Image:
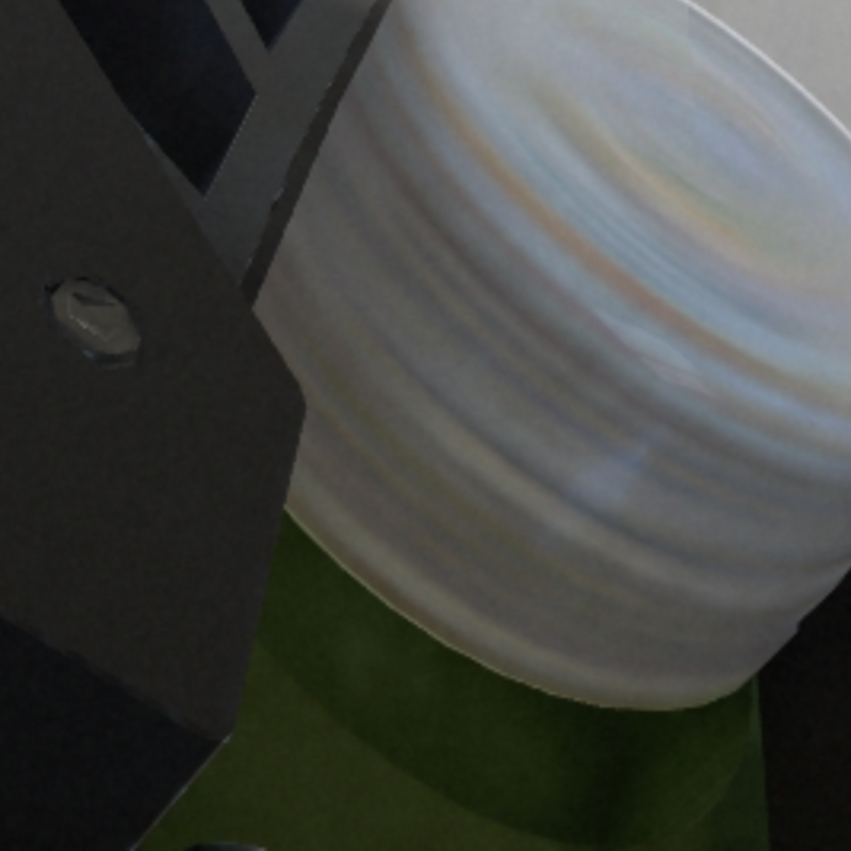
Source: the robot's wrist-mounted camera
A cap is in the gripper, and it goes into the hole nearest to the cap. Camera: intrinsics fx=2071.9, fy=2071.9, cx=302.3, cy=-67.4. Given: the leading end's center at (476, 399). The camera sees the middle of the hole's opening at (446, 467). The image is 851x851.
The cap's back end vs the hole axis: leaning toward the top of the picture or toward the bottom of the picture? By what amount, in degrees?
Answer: 5° up
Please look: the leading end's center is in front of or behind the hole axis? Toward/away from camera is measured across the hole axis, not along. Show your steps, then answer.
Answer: Leading end at (476, 399), hole at (446, 467)
Gap along the axis ≈ 3.3 mm
Pushed straight in, it lands at (440, 434)
Its miss has a component of 18.4 px away from the viewer
Scale that way ≈ 9.46 px/mm
Offset = 18.4 / 9.46 = 1.9 mm
Final answer: Behind
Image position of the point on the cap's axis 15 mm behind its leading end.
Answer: (631, 214)
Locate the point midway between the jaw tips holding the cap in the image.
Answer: (600, 92)
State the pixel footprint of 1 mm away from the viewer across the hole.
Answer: 9.6
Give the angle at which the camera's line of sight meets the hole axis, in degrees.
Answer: 58
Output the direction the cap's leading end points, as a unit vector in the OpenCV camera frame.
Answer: [-0.52, 0.75, 0.40]
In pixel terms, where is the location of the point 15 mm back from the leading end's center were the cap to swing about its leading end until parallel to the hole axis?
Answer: (648, 229)
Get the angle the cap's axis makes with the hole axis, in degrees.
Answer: 5
